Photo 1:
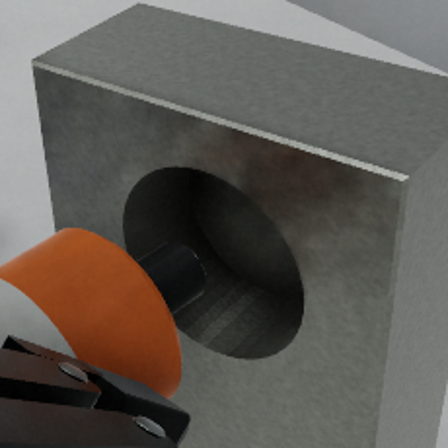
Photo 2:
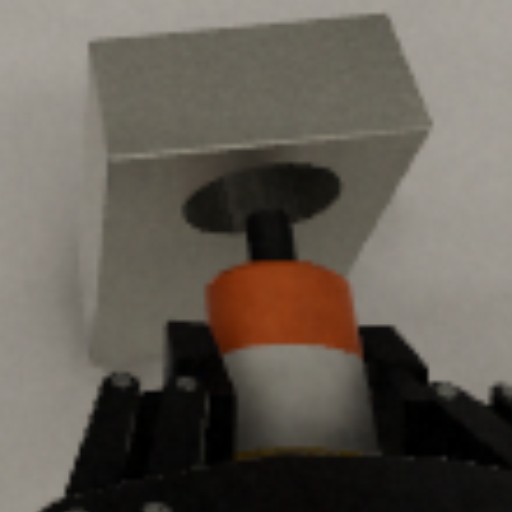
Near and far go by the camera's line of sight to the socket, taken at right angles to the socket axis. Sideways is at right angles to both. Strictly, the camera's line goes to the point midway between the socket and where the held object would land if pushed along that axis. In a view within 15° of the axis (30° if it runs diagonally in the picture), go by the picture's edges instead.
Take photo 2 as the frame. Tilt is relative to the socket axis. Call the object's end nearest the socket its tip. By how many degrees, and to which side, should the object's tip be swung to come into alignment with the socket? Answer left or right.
8 degrees, left

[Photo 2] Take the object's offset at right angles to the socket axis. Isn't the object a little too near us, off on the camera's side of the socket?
Yes

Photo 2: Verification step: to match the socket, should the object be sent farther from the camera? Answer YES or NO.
YES
